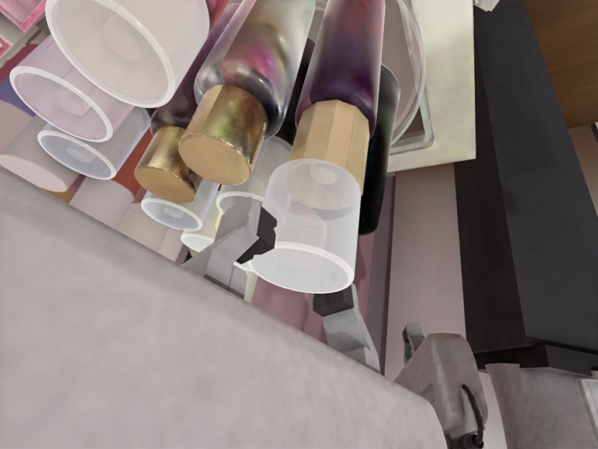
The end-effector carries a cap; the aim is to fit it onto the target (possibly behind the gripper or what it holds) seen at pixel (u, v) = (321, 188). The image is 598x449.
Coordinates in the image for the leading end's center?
x=314, y=193

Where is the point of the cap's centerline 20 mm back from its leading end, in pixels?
x=307, y=224

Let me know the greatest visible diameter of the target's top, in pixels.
80

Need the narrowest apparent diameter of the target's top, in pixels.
47

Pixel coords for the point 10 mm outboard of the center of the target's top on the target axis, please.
x=318, y=203

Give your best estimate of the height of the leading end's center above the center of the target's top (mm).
4

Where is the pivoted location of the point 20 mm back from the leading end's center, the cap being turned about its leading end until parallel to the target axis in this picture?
x=306, y=225

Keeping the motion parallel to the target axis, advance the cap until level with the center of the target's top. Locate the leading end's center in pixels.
x=315, y=187

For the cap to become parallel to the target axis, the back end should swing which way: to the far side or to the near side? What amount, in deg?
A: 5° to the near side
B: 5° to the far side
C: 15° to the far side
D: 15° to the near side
B

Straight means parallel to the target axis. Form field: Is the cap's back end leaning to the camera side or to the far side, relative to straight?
The back end leans 5° to the camera side.

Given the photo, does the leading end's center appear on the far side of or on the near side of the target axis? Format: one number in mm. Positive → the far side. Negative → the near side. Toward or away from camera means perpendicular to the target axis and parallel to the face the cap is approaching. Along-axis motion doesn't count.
0
